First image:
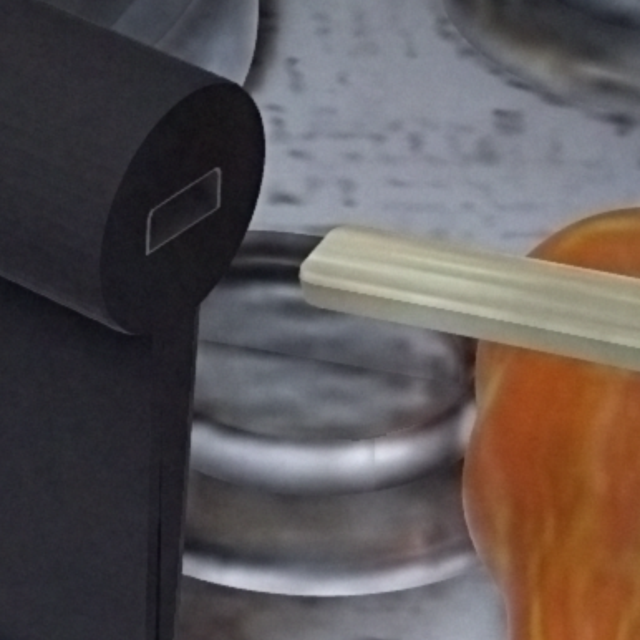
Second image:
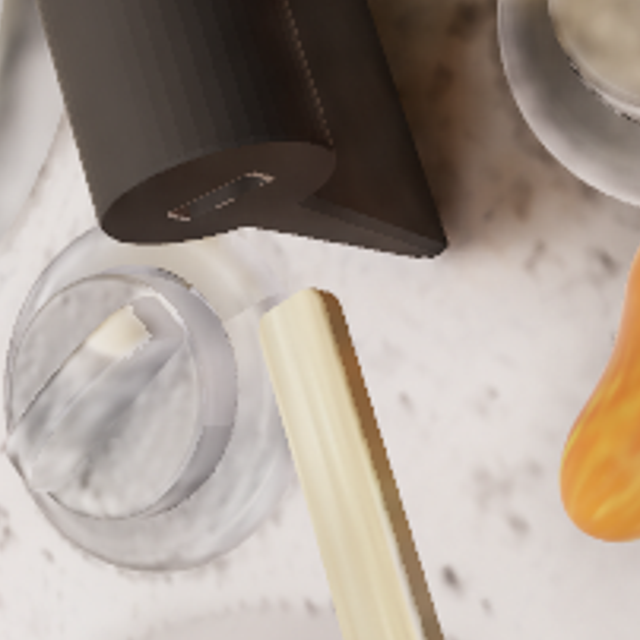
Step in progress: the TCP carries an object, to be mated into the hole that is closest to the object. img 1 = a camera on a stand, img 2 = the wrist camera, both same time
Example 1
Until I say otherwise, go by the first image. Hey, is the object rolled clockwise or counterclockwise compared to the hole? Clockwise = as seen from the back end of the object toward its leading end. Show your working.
Across its leading end, its midline runs from (316, 247) to (323, 274)
Matched to the hole, that would run from (317, 245) to (321, 276)
So it's rolled about 10° counterclockwise
Final answer: counterclockwise
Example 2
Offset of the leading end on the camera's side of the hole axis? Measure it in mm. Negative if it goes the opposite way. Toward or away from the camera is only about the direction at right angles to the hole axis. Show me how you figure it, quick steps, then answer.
The first image: leading end at (319, 261), hole at (183, 209)
The second image: leading end at (293, 304), hole at (219, 197)
Let g be the gap along the axis, d the offset away from the first image's camera, and s the offset downward in the first image
s ≈ -0.7 mm
In the first image it looks 12.1 mm out along the axis: 0.86 g + 0.5 d = 12.1
In the second image it looks 3.6 mm across the axis (right is positive): 0.98 d - 0.19 s = 3.6
Solving: g = 12.0 mm, d = 3.5 mm
Final answer: -3.5
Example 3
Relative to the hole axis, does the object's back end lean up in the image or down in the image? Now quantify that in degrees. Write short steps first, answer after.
Leading end at (319, 261)
20 mm back along its center line: (527, 301)
If it were straight, that would be at (516, 349)
The difference has a component of 48.2 px up in the image
At about 12.33 px/mm, that's 48.2 / 12.33 = 3.9 mm
Its back end leans asin(3.9 / 20) = 11° that way, so its leading end points down in the image
Final answer: up, 11°
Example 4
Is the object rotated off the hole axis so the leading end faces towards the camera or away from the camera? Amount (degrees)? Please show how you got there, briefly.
If it were straight, the object would be seen about 61° from end-on
It's seen about 59° from end-on
Its back end leans 61 - 59 = 2° towards the camera, so its leading end points away from the camera
Final answer: away, 2°
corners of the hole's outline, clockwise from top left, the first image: (150, 212), (218, 167), (216, 207), (149, 252)
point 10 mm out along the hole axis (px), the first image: (278, 252)
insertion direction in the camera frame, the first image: [-0.78, -0.38, 0.50]
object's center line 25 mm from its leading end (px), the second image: (369, 563)
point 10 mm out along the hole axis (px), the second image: (249, 296)
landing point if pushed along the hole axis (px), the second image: (256, 185)
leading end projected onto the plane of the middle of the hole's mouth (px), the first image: (206, 210)
